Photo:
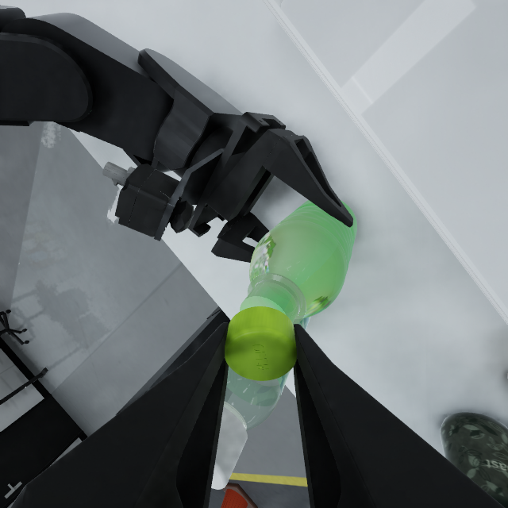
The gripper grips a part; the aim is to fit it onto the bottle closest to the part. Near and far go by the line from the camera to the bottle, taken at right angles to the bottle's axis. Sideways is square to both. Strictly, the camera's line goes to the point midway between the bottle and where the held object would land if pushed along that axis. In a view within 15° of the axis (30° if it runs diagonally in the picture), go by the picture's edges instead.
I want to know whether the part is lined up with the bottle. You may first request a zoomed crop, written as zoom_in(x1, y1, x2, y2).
zoom_in(230, 270, 330, 370)
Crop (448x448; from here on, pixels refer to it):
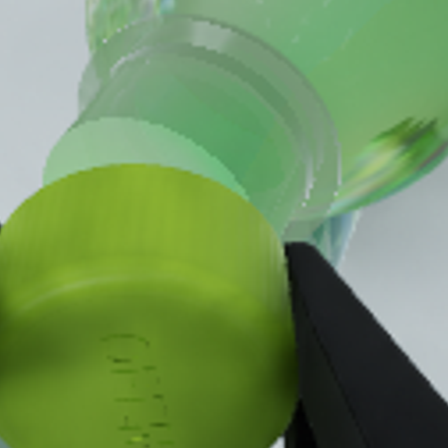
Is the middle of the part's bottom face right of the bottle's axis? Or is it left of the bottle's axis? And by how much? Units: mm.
Right, 2.3 mm
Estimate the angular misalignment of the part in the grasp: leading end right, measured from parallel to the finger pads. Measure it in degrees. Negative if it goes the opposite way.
1
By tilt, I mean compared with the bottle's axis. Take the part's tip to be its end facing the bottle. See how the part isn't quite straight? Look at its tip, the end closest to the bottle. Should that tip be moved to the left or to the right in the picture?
Right
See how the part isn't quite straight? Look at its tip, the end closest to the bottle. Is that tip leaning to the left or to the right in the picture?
Left
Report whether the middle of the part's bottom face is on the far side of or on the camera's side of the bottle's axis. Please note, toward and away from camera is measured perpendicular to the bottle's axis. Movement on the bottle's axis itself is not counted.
Far side
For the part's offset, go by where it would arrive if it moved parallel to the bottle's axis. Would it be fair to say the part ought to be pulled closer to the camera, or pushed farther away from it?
pulled
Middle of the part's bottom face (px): [138, 282]
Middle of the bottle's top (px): [148, 222]
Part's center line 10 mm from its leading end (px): [135, 363]
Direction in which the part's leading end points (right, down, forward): [0.05, -0.44, 0.89]
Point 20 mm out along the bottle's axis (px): [60, 360]
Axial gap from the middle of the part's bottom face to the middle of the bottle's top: 6.0 mm
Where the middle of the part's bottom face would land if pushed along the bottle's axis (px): [161, 245]
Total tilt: 22°
